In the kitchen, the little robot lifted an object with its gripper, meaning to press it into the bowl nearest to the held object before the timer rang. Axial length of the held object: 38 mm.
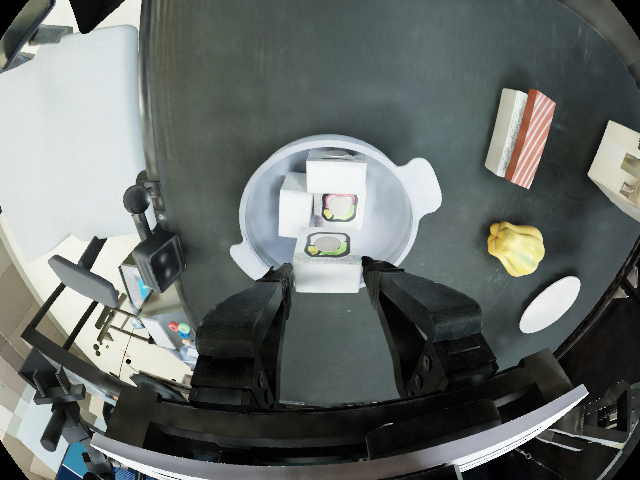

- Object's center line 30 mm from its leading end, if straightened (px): [327, 270]
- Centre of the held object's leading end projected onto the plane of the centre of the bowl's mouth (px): [328, 239]

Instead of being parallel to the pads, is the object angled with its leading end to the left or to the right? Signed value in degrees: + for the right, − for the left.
6
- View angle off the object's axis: 34 degrees
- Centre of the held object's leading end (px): [328, 240]
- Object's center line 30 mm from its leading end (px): [327, 270]

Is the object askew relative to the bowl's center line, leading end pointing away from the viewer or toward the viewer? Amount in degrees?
Away, 1 degree

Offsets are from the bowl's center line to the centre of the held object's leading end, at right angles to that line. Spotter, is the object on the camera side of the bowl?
No

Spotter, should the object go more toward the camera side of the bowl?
Yes
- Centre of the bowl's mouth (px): [329, 229]
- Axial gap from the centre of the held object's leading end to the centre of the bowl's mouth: 2 mm
